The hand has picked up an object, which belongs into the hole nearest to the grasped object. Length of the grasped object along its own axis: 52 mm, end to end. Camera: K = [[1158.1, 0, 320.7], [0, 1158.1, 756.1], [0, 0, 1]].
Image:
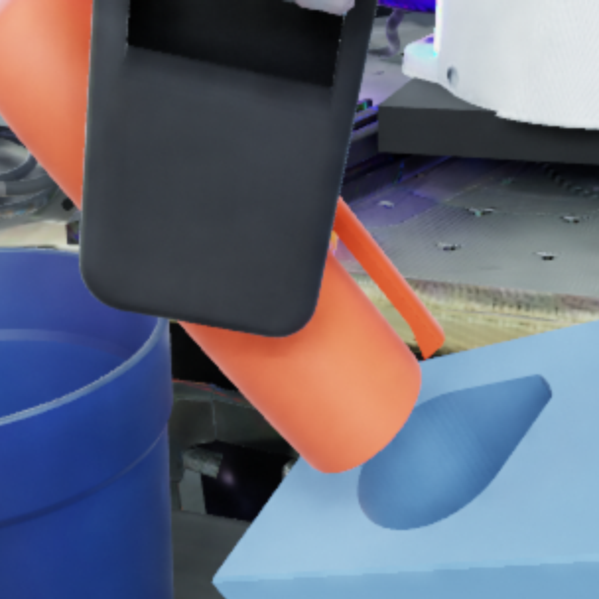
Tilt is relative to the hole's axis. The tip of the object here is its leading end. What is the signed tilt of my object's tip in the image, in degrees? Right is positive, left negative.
7°
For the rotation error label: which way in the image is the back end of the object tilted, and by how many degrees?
Left, 7°
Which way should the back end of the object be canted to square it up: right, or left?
It should be canted right.
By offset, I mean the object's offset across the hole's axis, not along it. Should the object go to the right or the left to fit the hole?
It should go to the right.
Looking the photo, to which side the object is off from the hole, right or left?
Left
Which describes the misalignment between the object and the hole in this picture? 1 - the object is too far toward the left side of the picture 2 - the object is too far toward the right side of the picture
1
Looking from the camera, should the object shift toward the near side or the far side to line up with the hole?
Near side
